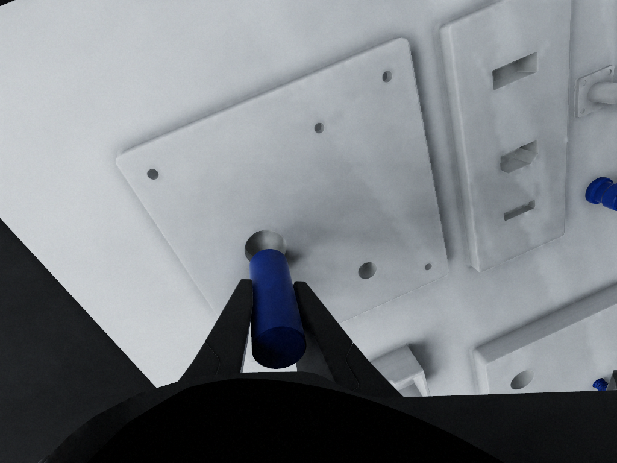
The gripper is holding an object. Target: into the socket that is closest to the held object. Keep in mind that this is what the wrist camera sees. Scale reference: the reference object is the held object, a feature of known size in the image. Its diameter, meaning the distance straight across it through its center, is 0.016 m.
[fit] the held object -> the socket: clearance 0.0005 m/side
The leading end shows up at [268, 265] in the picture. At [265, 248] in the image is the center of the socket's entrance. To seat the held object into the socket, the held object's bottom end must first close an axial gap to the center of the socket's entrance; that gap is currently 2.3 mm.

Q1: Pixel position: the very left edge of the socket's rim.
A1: [245, 253]
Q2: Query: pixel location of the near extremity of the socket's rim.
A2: [261, 230]
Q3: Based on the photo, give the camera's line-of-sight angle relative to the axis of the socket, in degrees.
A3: 29
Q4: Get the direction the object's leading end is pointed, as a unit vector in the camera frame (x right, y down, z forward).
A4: [-0.17, -0.41, 0.90]
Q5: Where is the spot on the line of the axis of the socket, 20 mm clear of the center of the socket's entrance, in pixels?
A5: [272, 274]
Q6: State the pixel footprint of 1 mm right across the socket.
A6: 2.4
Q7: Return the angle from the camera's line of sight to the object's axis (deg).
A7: 30
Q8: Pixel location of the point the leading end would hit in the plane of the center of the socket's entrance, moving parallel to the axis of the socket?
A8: [268, 262]
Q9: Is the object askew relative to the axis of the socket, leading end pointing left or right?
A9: Right
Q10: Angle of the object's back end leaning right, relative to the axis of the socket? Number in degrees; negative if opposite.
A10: -3
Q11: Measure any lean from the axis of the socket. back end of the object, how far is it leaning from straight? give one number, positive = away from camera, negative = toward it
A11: -2°
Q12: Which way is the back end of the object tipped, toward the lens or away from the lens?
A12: Toward the lens
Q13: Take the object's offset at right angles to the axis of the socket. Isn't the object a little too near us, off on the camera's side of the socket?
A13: No
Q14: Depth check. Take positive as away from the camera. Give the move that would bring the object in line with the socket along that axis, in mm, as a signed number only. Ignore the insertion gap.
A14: -6.7
